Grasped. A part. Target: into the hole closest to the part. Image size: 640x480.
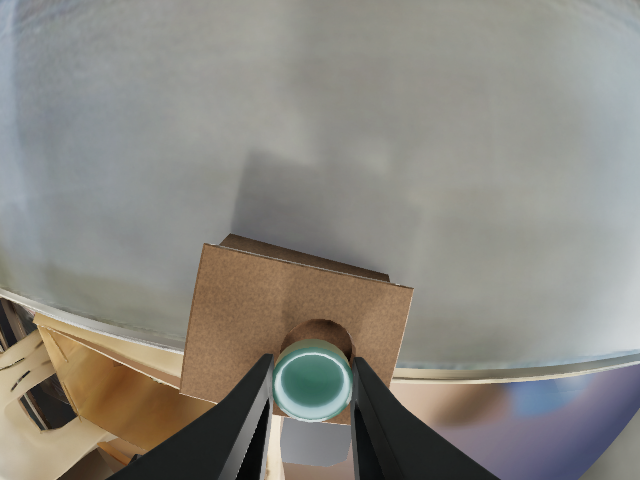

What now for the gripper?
Tilt the part's tail end 5° right, pivoting on its leading end. Shift the part 4.4 mm right and 3.5 mm closer to the camera. Then slide it straight in.
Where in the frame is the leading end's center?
(312, 374)
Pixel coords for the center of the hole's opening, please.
(318, 355)
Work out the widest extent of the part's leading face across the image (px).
77
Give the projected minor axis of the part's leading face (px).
70
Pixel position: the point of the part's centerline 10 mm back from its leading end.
(312, 385)
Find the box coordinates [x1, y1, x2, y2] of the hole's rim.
[279, 318, 355, 390]
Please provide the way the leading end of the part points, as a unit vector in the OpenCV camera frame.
[-0.03, 0.05, 1.00]
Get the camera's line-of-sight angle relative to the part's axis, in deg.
21
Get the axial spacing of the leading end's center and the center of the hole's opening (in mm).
8.7
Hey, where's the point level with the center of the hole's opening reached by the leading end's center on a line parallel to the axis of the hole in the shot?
(310, 367)
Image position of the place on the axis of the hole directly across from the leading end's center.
(321, 363)
